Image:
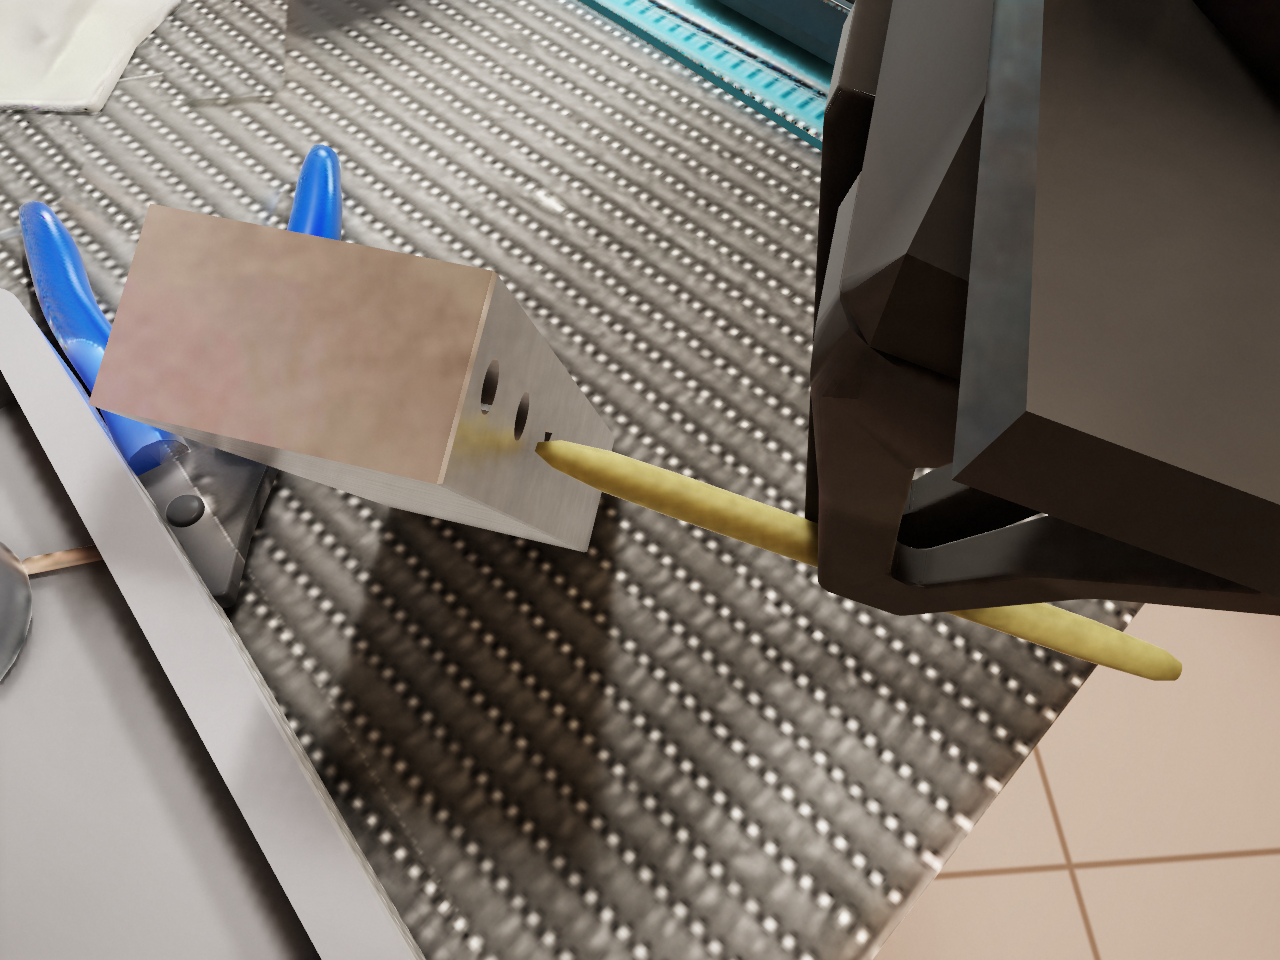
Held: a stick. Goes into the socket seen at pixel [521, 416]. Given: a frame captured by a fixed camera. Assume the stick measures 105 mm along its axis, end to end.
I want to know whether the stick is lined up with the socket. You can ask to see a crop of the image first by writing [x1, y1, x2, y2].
[460, 320, 680, 540]
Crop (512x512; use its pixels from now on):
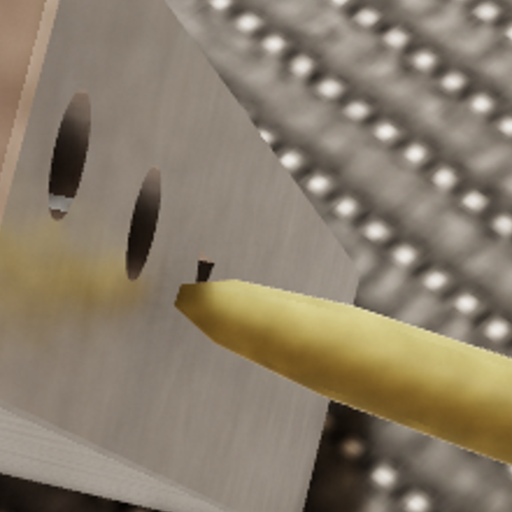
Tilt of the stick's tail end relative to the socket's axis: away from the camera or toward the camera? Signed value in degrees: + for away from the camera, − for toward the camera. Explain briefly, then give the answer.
If it were straight, the stick would be seen about 76° from end-on
It's seen about 90° from end-on
Its tail end leans 90 - 76 = 14° away from the camera, so its leading end points toward the camera
Answer: +14
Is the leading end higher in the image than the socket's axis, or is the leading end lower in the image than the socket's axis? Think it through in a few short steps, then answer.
Leading end at (177, 294), socket at (144, 223)
Gap along the axis ≈ 1.3 mm
Pushed straight in, it lands at (157, 290)
Its miss has a component of 62.6 px down in the image
Scale that way ≈ 16.4 px/mm
Offset = 62.6 / 16.4 = 3.8 mm
Answer: lower
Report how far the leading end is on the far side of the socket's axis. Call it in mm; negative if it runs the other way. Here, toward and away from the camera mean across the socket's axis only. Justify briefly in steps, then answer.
Leading end at (177, 294), socket at (144, 223)
Gap along the axis ≈ 1.3 mm
Pushed straight in, it lands at (157, 290)
Its miss has a component of 27.3 px away from the camera
Scale that way ≈ 4.24 px/mm
Offset = 27.3 / 4.24 = 6.4 mm
Answer: +6.4
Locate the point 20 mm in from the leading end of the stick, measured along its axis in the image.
(477, 399)
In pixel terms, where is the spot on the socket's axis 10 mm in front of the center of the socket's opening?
(305, 258)
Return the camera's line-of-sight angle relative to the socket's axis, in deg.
75°
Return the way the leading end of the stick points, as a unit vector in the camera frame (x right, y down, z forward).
[-0.94, -0.33, -0.11]
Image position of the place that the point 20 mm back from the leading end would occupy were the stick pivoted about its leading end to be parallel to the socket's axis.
(489, 363)
